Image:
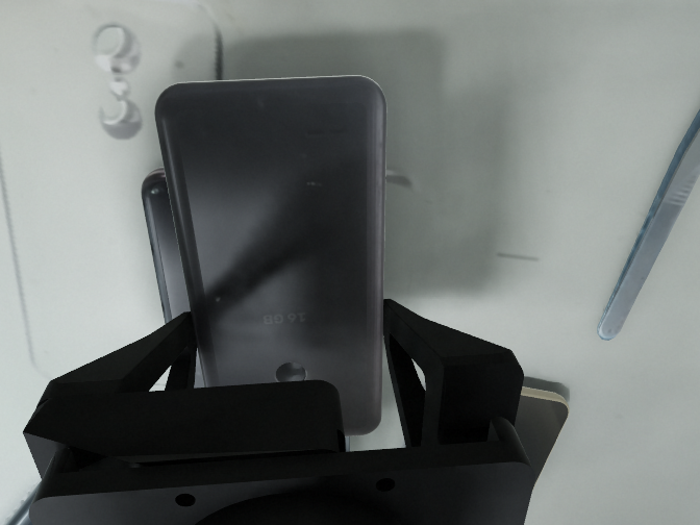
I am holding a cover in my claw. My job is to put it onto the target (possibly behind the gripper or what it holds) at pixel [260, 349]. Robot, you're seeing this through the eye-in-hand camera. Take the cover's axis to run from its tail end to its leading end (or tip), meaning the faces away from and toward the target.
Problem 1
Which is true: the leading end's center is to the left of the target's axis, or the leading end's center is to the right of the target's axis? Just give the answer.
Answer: right

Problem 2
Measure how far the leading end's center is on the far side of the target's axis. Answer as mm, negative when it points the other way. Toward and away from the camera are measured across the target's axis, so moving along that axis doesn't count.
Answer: -29.9

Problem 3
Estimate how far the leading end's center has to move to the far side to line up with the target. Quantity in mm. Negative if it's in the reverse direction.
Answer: +29.9

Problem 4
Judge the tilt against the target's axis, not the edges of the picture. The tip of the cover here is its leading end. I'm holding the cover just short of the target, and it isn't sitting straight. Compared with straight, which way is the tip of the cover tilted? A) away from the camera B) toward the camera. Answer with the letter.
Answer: B

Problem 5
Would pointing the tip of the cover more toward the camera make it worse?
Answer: Yes

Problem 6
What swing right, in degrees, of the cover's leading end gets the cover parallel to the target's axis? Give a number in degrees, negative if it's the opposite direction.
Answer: -1

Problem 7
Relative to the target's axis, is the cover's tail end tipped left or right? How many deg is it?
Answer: 1 deg left
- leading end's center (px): (286,288)
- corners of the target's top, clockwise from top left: (136,174), (343,162), (350,478), (195,492)
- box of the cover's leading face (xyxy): [149, 71, 387, 442]
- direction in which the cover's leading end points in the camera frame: [-0.07, -0.50, 0.86]
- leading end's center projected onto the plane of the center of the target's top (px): (285,280)
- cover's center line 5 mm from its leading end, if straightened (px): (286,294)
